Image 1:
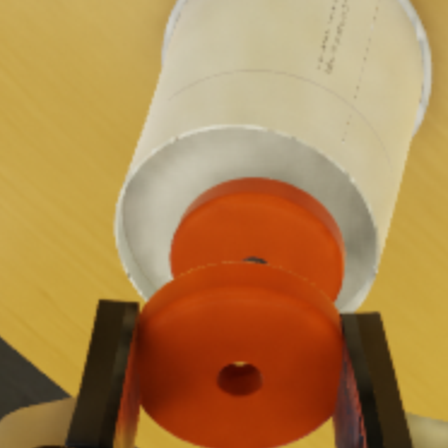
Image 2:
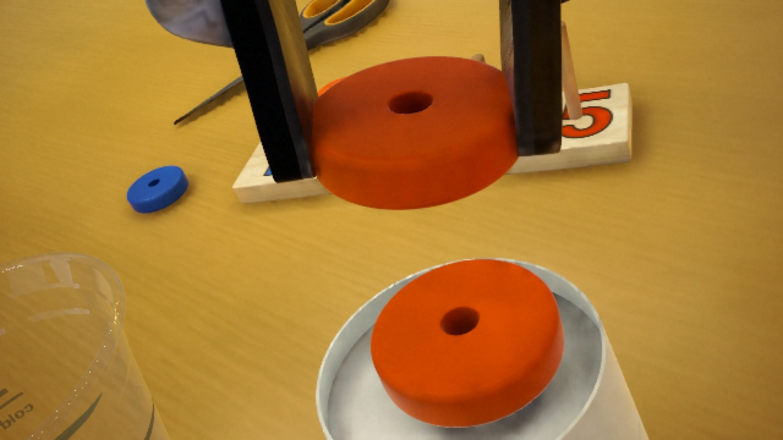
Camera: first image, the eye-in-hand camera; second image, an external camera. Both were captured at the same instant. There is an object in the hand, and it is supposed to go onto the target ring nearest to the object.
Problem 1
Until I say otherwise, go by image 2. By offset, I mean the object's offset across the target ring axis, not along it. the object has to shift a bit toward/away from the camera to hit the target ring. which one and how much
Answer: toward, 7.5 mm
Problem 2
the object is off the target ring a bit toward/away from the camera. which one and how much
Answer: away, 7.5 mm
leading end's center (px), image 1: [239, 344]
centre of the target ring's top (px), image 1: [254, 272]
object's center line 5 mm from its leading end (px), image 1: [239, 362]
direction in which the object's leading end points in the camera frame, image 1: [-0.05, -0.31, 0.95]
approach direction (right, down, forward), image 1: [0.11, -0.30, 0.95]
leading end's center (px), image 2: [417, 151]
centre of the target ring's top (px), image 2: [459, 319]
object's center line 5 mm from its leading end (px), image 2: [414, 126]
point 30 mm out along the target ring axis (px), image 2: [415, 199]
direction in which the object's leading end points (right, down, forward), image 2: [0.15, 0.80, 0.59]
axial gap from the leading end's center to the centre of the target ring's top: 34.4 mm
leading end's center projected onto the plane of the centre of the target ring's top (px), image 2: [466, 290]
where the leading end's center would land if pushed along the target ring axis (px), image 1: [265, 243]
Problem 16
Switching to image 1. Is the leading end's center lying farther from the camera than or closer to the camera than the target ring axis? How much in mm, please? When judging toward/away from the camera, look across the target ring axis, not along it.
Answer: 8.1 mm closer
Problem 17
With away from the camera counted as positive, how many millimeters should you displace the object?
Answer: 8.1 mm
